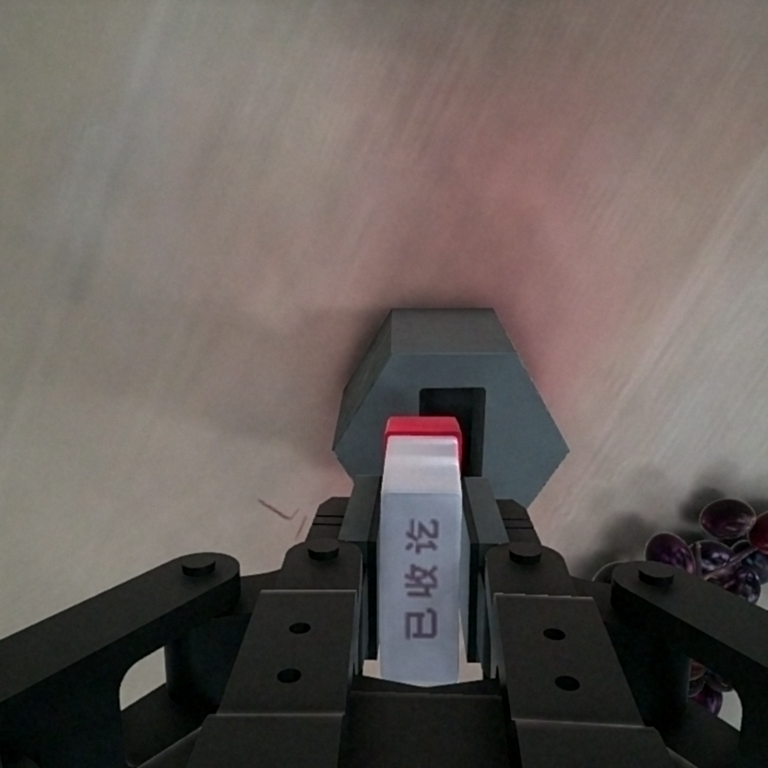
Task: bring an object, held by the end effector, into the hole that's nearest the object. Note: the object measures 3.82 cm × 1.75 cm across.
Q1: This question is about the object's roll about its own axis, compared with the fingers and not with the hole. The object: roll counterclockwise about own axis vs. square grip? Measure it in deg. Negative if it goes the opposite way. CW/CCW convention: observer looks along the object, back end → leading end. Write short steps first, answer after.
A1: Across its leading end, its midline runs from (386, 488) to (455, 490)
Square in the fingers, that would run from (386, 488) to (455, 489)
So it's rolled about 1° clockwise
=> -1
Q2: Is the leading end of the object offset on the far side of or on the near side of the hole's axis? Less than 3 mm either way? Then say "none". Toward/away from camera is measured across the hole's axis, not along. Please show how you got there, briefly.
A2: Leading end at (420, 489), hole at (450, 451)
Gap along the axis ≈ 22.9 mm
Pushed straight in, it lands at (418, 450)
Its miss has a component of 4.3 px to the near side
Scale that way ≈ 3.17 px/mm
Offset = 4.3 / 3.17 = 1.4 mm
=> none
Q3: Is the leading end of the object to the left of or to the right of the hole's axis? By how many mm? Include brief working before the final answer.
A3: Leading end at (420, 489), hole at (450, 451)
Gap along the axis ≈ 22.9 mm
Pushed straight in, it lands at (418, 450)
Its miss has a component of 32.3 px left
Scale that way ≈ 3.5 px/mm
Offset = 32.3 / 3.5 = 9.2 mm
=> Left, 9.2 mm
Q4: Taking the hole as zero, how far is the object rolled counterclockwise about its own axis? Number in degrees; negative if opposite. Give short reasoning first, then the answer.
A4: Across its leading end, its midline runs from (386, 488) to (455, 490)
Matched to the hole, that would run from (386, 488) to (455, 489)
So it's rolled about 1° clockwise
=> -1
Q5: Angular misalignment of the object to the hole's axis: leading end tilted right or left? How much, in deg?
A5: 0°
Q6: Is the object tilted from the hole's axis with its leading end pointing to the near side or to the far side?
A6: Far side
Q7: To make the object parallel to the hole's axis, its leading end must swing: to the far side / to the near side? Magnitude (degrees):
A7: Near side, 13°
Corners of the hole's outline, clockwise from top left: (419, 387), (486, 387), (480, 511), (417, 511)
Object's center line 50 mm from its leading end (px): (421, 560)
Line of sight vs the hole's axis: 26°
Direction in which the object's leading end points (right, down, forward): [0.05, -0.12, 0.99]
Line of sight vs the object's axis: 15°
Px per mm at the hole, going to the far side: 3.2
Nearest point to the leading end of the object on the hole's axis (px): (457, 490)
